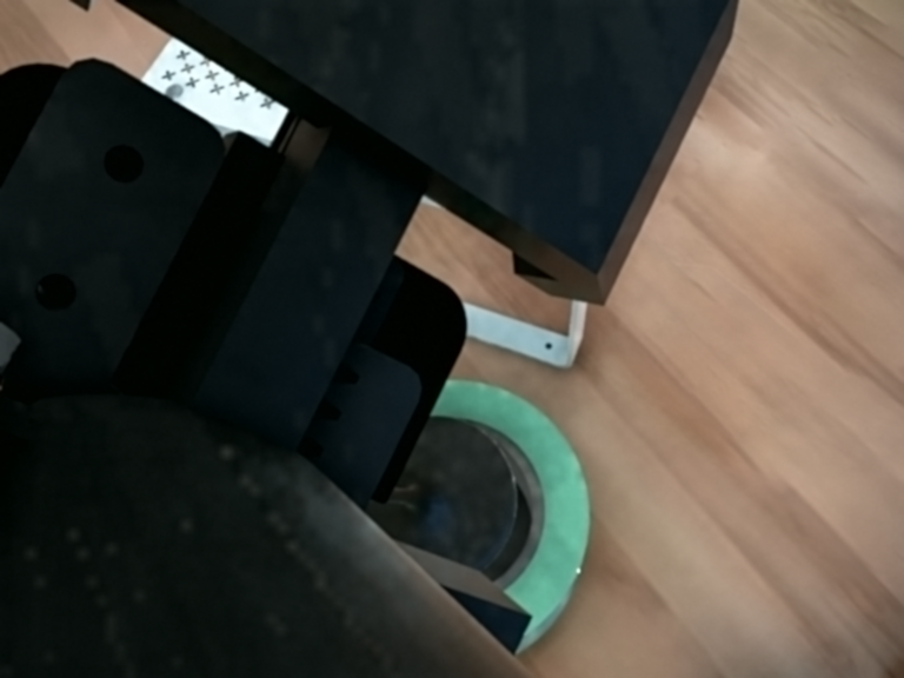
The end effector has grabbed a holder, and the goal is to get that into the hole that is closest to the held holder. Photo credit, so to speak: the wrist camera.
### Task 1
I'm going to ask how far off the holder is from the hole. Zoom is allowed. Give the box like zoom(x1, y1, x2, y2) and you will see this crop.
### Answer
zoom(230, 298, 610, 678)
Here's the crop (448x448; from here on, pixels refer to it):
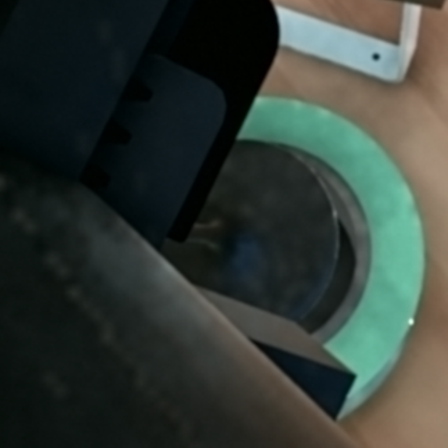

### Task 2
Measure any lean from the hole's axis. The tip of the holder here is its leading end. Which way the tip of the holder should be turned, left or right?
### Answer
It should be turned to the left.

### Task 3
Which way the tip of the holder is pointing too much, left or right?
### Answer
It points too much to the right.

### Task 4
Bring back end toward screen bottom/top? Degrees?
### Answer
Toward screen top, 13°

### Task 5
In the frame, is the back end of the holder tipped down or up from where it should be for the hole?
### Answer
down
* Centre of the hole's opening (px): (257, 248)
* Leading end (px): (242, 237)
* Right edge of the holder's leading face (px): (338, 234)

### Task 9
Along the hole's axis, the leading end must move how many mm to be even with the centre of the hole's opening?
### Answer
Unclear when looking along the axis: roughly 0 to 35 mm. A look from the side would help.
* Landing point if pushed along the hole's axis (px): (246, 246)
